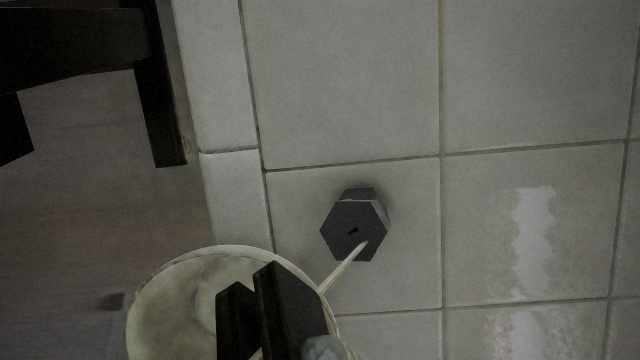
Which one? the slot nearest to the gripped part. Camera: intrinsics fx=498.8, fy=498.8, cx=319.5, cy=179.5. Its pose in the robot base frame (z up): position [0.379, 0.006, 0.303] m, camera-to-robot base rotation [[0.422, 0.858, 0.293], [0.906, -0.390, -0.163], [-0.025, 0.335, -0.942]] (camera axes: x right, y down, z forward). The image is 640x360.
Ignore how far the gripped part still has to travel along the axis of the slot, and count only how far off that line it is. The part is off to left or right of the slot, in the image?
Right
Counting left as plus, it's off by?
-6.0 mm
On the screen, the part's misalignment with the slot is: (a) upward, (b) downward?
(b) downward
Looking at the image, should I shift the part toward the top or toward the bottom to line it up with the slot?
Shift it toward the top of the image.
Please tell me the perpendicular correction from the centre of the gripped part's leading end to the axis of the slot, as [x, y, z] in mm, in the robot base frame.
[-7.1, -3.3, -2.9]
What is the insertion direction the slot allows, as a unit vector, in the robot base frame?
[0.38, 0.00, -0.93]
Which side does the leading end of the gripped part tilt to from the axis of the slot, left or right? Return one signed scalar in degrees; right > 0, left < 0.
3.6
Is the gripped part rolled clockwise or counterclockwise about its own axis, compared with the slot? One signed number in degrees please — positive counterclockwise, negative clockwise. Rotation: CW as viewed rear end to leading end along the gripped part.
-1.3
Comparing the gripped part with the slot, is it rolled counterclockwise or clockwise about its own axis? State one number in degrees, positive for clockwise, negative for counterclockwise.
1.3
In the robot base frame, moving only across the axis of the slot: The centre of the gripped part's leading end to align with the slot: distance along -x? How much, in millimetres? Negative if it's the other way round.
7.1
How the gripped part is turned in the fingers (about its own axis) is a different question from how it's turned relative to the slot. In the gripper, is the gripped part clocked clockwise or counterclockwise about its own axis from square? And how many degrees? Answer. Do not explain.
clockwise, 3.2 deg
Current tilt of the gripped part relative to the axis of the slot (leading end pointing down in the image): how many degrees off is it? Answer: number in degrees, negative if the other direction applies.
-3.8
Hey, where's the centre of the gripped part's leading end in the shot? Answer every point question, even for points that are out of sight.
[363, 243]
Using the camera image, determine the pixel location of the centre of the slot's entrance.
[352, 231]
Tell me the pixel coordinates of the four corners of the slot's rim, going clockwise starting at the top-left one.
[347, 232], [356, 227], [358, 230], [349, 235]
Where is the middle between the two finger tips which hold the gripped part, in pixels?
[269, 293]
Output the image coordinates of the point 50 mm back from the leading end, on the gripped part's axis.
[344, 264]
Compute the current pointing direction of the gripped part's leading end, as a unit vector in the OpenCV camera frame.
[0.25, -0.05, 0.97]
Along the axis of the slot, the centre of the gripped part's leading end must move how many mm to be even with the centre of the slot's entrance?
Unclear when looking along the axis: probably 0 to 16 mm. A look from the side would help.
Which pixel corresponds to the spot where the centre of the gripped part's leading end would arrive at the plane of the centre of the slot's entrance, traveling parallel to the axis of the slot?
[364, 242]
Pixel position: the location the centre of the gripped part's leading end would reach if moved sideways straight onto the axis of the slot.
[351, 232]
